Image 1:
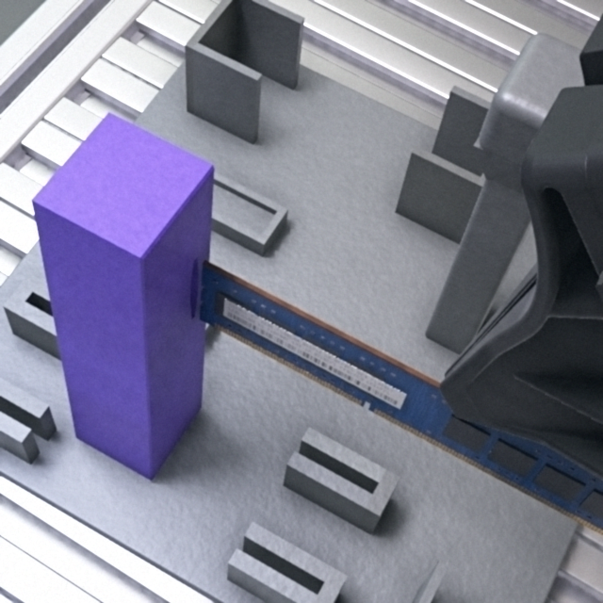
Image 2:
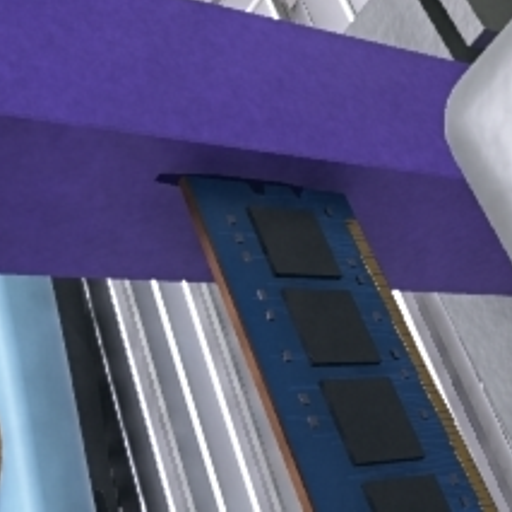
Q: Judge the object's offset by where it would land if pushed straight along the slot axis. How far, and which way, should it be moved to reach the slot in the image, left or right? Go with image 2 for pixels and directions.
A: 2.8 mm left
